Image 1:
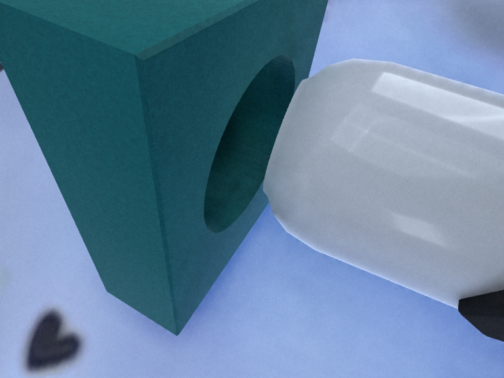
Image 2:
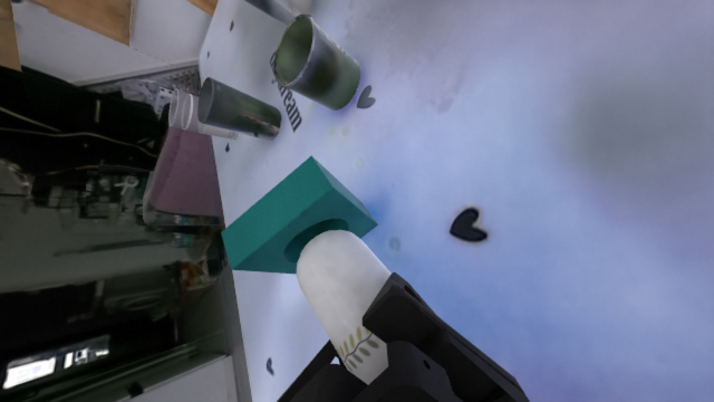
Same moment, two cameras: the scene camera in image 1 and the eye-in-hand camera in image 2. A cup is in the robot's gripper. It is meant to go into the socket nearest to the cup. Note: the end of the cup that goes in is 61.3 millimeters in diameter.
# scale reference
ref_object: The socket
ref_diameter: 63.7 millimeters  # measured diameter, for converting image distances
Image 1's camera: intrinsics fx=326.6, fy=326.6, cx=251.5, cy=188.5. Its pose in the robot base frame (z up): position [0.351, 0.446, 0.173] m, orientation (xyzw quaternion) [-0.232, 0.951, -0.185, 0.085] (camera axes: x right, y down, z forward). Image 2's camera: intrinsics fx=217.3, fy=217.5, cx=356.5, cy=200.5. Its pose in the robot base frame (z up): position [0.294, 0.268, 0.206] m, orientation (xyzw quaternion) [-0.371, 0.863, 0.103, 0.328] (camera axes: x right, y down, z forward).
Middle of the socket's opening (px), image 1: x=255, y=149
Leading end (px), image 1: x=284, y=137
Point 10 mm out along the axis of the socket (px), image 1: x=281, y=161
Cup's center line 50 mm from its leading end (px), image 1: x=436, y=191
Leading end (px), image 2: x=320, y=246
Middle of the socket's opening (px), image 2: x=318, y=241
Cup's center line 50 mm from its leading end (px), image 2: x=355, y=294
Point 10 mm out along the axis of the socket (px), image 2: x=322, y=250
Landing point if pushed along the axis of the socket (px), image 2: x=316, y=238
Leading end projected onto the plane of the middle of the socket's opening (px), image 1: x=261, y=128
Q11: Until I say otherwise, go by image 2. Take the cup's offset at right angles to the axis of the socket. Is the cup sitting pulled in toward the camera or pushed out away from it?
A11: Pulled in toward the camera, 8.1 mm.
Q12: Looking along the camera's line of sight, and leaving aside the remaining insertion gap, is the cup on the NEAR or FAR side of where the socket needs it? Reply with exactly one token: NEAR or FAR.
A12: NEAR
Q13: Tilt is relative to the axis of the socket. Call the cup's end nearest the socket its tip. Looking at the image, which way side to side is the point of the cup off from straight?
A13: Left
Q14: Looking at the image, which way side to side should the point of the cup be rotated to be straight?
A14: Right
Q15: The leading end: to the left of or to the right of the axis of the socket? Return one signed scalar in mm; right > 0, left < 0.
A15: -0.4
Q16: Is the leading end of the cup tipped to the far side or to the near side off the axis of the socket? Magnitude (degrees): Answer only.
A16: Far side, 1°
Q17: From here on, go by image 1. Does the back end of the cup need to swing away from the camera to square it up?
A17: No
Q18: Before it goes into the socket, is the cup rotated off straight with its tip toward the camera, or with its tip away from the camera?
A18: It's rotated with its tip toward the camera.
